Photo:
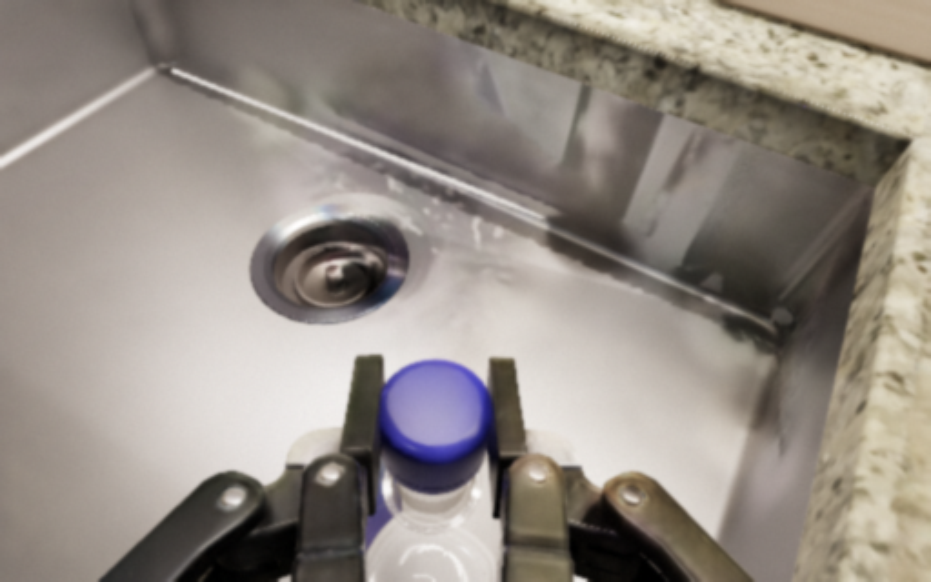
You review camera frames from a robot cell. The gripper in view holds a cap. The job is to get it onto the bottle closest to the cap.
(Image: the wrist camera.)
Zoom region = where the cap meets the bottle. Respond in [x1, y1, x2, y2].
[330, 350, 520, 540]
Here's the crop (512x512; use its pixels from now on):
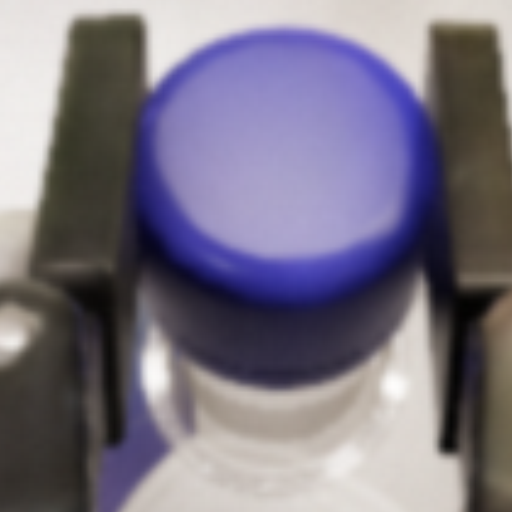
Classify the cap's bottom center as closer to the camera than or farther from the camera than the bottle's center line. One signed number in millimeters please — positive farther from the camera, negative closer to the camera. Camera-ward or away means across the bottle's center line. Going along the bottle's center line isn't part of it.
3.0
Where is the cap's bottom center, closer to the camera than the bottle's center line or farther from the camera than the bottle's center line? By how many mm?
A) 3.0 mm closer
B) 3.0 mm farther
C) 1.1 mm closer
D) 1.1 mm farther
B
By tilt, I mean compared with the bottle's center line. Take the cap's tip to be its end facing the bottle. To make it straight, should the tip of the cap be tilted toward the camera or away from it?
The tip should be tilted 3° away from the camera.
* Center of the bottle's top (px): (279, 287)
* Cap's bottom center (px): (280, 251)
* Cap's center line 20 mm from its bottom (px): (284, 155)
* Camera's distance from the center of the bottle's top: 17.5 cm
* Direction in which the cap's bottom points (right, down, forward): [-0.06, 0.65, 0.76]
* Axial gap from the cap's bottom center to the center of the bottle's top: 2.3 mm
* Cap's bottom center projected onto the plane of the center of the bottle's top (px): (280, 260)
